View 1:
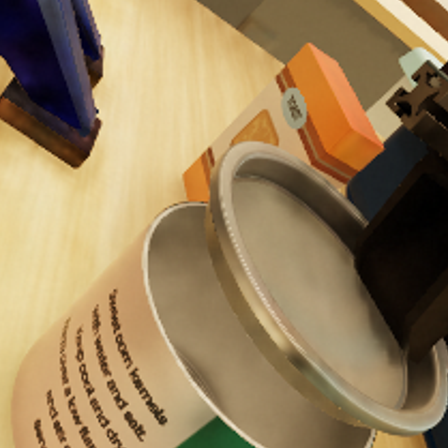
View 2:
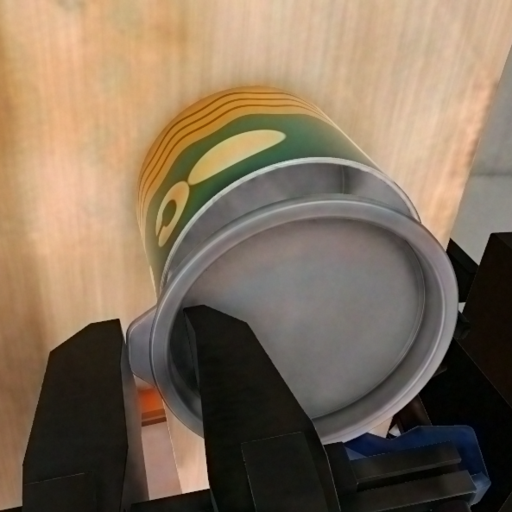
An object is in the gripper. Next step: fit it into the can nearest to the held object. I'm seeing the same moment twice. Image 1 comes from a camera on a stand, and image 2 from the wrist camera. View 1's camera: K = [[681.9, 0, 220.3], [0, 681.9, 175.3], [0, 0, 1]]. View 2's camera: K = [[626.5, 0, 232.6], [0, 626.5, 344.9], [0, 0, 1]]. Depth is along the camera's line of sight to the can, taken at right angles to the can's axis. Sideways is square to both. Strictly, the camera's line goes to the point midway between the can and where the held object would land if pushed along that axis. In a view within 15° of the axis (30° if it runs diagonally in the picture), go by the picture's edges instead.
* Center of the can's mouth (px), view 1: [268, 321]
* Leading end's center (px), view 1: [307, 292]
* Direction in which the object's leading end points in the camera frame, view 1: [-0.68, 0.60, 0.43]
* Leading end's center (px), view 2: [297, 322]
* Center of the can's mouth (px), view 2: [296, 290]
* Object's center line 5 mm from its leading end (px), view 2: [303, 335]
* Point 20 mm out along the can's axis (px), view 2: [324, 342]
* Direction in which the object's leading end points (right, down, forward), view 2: [-0.17, -0.60, 0.78]
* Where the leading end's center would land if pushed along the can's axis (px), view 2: [284, 298]
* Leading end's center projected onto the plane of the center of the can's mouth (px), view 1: [275, 318]
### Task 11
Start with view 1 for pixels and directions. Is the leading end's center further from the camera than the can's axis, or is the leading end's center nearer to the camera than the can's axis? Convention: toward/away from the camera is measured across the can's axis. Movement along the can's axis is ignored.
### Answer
Further
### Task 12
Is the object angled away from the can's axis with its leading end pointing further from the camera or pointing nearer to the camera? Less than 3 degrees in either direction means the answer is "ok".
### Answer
ok
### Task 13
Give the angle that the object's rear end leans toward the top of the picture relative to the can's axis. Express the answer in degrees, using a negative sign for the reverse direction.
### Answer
-3
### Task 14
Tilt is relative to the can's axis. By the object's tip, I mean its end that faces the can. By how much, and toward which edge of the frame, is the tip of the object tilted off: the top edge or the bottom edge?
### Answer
3° toward the top edge
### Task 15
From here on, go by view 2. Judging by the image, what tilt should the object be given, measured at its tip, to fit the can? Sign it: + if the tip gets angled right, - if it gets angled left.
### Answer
-2°
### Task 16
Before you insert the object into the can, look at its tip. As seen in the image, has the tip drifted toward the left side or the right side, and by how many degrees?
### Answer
The right side, 2 degrees
